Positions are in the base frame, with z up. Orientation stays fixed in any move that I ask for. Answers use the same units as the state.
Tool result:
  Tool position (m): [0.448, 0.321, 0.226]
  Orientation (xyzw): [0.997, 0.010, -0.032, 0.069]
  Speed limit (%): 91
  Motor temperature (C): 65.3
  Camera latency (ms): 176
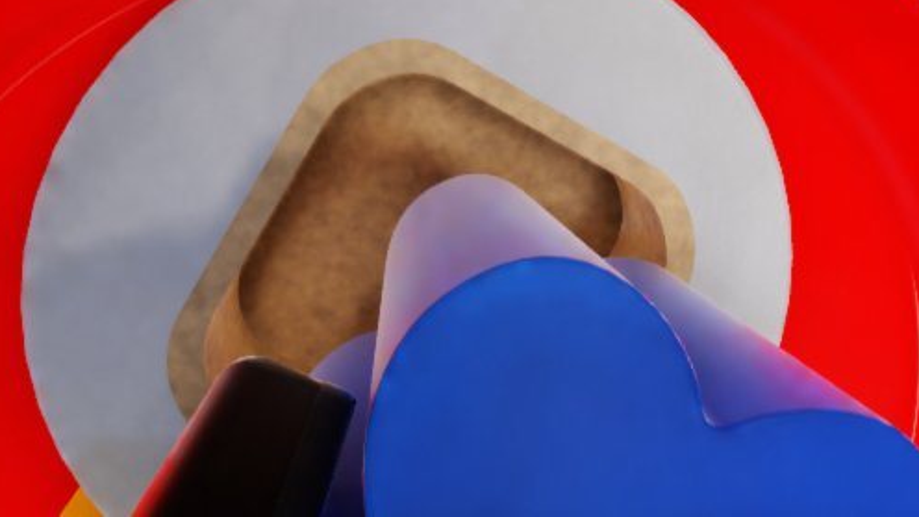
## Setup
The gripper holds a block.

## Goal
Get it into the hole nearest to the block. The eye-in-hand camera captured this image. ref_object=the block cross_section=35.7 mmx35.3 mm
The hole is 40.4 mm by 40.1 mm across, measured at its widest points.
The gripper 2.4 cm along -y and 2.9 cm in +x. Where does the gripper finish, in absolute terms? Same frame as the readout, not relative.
[0.477, 0.297, 0.226]
